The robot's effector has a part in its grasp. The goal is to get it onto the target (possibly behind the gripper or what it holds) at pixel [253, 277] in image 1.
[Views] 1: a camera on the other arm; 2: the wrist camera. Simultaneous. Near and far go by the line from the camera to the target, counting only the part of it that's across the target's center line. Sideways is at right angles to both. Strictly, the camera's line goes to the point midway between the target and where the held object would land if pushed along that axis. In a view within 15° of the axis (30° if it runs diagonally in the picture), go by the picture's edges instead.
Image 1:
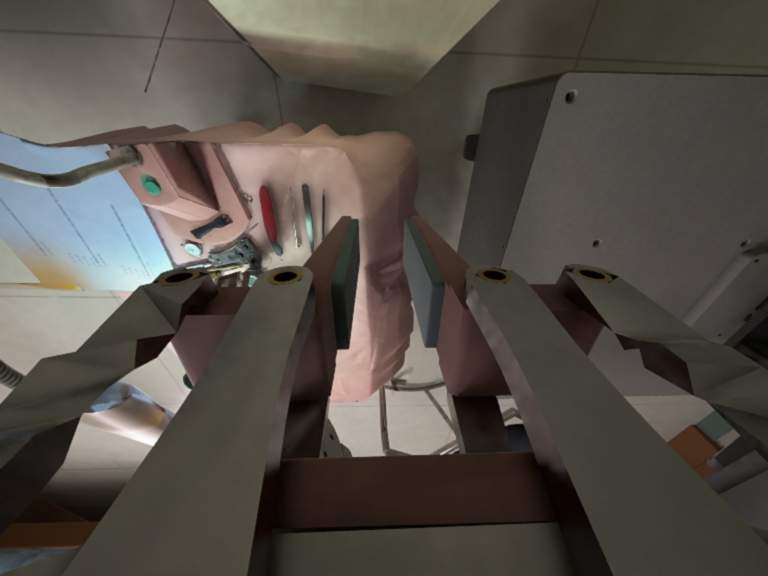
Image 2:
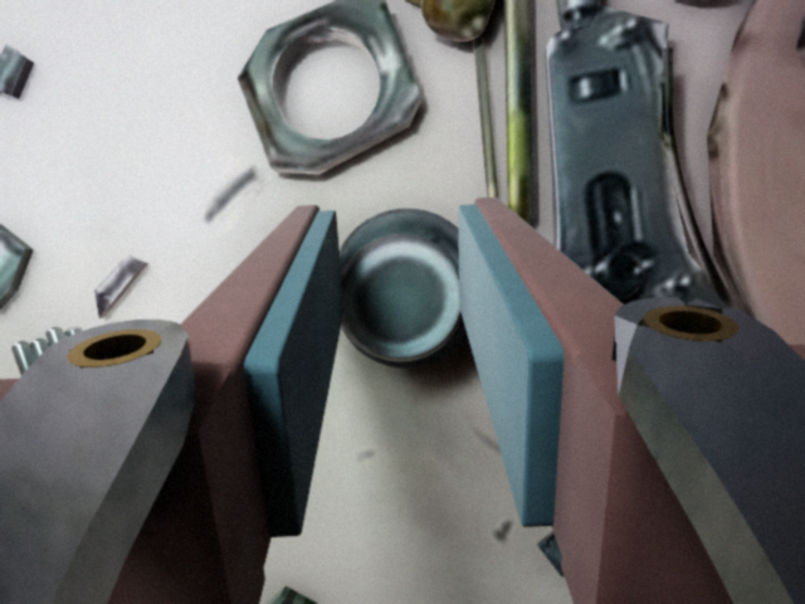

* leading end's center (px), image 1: [252, 280]
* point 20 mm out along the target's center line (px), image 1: [248, 284]
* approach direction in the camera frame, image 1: [-0.03, -0.56, 0.83]
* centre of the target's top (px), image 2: [405, 288]
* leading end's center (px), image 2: [401, 297]
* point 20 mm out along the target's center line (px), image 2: [398, 288]
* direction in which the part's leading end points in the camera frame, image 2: [-0.01, -0.14, 0.99]
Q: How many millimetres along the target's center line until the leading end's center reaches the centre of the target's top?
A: Unclear at this size: roughly 0 to 38 mm. A closer look would help.
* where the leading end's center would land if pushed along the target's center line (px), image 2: [404, 296]
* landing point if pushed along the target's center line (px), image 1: [254, 277]
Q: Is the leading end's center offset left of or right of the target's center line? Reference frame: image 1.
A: right
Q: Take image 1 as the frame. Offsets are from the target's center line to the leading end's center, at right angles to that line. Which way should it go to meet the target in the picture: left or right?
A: Left
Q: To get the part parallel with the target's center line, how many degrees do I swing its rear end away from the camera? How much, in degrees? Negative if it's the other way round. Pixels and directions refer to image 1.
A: 8
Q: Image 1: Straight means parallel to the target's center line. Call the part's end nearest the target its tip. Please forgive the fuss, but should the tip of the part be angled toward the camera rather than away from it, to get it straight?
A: Yes
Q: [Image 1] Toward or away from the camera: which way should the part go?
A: Away from the camera
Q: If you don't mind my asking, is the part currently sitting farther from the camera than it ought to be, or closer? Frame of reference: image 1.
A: closer
